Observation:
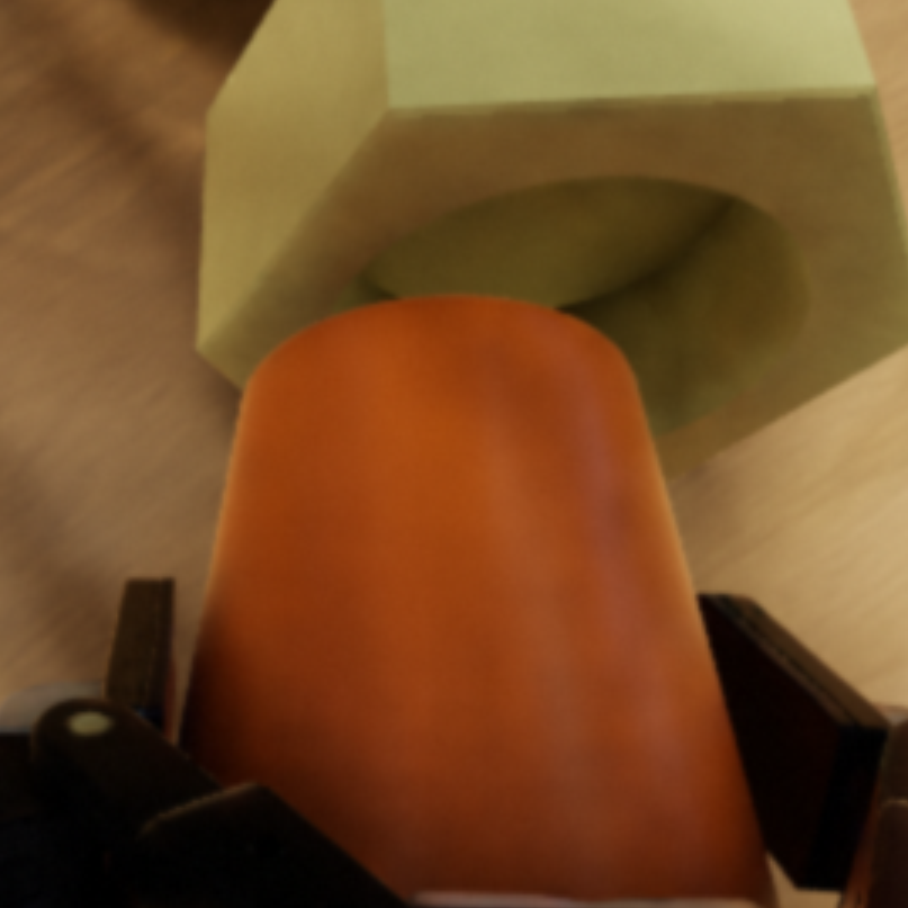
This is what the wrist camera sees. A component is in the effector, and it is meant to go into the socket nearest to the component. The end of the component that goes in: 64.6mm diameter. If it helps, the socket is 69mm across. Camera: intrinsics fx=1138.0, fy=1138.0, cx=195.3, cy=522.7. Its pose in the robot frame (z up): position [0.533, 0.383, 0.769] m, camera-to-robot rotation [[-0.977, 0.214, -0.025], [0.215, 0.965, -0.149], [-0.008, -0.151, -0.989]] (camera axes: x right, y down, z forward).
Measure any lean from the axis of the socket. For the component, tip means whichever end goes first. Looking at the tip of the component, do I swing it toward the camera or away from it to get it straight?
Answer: Away

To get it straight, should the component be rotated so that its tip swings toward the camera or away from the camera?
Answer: Away from the camera

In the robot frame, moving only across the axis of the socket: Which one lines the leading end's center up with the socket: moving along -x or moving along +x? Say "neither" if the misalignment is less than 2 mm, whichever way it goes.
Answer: -x

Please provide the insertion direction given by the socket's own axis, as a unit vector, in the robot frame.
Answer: [-0.24, -0.92, -0.32]

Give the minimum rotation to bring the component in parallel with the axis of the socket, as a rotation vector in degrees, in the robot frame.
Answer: [5, -2, 1]

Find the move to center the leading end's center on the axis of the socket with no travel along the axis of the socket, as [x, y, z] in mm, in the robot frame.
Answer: [-17.5, 3.2, 3.8]

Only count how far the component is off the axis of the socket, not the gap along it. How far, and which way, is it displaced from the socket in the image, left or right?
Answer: 18.2 mm left

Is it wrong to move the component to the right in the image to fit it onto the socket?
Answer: No

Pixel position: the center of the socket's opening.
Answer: (553, 345)

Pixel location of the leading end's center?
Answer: (431, 387)

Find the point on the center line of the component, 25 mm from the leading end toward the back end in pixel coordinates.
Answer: (436, 542)

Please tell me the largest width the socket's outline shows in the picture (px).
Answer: 495 px

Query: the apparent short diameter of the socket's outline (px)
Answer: 274 px

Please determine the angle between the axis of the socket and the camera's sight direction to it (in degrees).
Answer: 55°

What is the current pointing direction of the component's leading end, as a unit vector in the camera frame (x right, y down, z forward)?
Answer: [0.05, -0.93, 0.37]

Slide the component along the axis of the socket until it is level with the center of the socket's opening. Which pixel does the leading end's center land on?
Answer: (429, 357)
